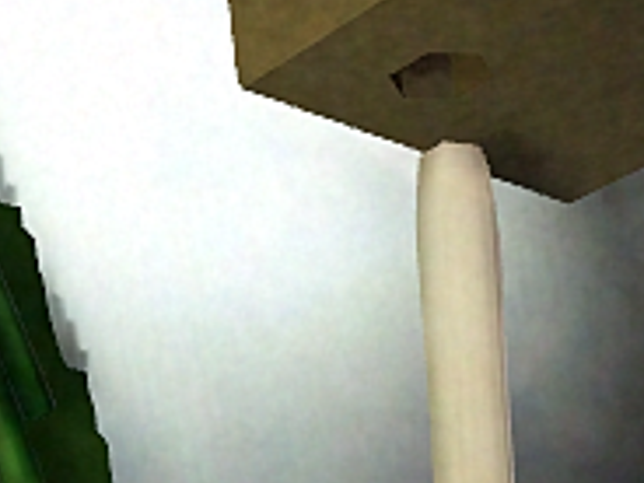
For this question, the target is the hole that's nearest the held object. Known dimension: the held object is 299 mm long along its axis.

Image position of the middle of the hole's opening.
(441, 76)
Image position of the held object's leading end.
(452, 149)
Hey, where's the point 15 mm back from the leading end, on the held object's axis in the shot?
(462, 302)
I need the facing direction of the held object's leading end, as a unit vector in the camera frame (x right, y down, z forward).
[-0.02, -0.83, 0.55]
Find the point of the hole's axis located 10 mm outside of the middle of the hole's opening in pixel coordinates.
(459, 181)
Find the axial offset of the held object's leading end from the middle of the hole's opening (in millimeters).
7.1
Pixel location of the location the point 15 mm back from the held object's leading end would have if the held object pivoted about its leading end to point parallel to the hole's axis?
(480, 316)
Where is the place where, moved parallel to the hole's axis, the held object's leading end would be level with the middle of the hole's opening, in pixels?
(440, 75)
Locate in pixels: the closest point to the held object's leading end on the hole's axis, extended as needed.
(454, 150)
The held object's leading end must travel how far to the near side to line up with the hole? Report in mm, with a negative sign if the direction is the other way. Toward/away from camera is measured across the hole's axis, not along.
-0.2
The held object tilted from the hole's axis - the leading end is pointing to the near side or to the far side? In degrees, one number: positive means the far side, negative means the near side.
11.0
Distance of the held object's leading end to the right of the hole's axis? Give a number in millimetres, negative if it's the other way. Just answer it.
-0.1
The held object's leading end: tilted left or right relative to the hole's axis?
Right
